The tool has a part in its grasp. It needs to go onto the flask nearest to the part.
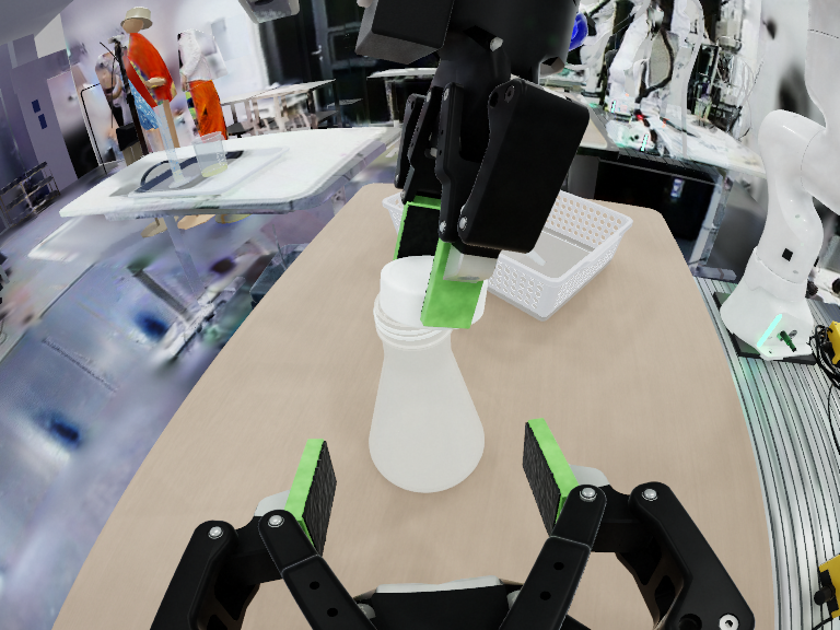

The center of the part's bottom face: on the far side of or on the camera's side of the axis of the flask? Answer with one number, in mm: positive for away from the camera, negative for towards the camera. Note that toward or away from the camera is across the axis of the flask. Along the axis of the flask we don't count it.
-20.8
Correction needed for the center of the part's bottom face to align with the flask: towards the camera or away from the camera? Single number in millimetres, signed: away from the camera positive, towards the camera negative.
20.8
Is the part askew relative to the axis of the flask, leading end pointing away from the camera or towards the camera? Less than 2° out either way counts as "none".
towards
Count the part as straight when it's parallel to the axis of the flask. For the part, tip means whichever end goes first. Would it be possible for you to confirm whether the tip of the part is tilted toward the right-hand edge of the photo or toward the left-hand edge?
It is tilted toward the left-hand edge.
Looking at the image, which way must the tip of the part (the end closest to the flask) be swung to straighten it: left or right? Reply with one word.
right
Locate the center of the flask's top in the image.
(413, 300)
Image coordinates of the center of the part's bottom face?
(431, 305)
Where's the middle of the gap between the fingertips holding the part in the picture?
(425, 301)
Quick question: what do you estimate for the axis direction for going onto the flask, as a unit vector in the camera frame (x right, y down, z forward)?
[0.06, 0.75, 0.65]
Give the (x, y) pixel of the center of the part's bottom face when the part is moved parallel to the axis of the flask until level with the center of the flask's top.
(432, 322)
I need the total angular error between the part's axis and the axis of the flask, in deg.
15
